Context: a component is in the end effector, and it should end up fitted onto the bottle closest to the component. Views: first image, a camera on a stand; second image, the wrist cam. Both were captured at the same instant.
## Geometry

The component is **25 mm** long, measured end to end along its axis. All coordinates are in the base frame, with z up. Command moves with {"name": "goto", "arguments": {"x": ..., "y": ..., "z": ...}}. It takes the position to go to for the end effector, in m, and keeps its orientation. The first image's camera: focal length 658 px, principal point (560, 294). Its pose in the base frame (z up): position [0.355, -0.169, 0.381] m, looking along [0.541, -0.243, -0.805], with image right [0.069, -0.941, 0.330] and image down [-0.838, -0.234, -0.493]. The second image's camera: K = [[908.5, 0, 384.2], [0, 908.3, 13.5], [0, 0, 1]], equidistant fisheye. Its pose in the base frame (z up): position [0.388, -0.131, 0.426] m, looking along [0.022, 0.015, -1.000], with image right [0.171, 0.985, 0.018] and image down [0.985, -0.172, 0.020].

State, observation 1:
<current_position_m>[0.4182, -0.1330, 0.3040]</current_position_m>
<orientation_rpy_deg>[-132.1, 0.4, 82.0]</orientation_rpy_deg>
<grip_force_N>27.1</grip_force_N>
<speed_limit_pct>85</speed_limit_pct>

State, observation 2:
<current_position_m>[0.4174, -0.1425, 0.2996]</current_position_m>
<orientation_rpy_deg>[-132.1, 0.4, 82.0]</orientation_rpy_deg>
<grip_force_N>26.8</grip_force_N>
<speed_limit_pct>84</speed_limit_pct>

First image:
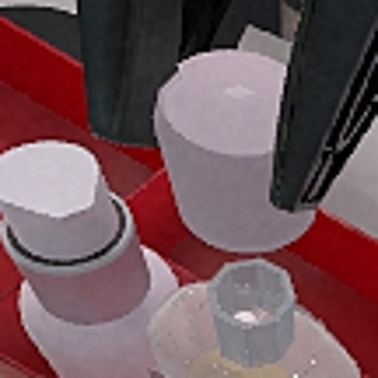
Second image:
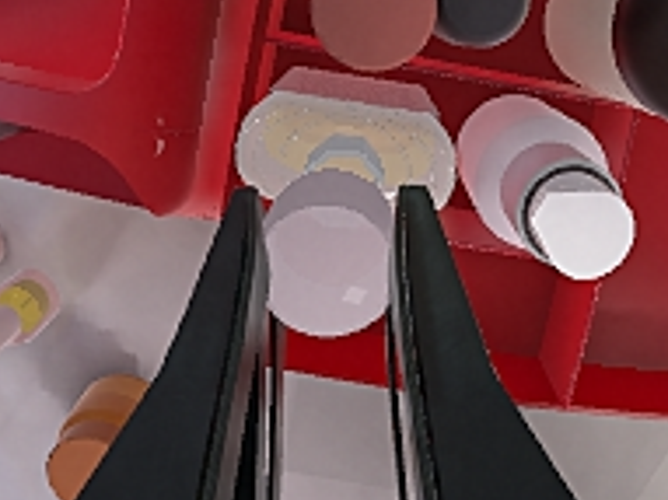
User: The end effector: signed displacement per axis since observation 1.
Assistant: [-0.0008, -0.0095, -0.0044]

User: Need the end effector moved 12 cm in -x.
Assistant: {"name": "goto", "arguments": {"x": 0.2974, "y": -0.1425, "z": 0.2996}}
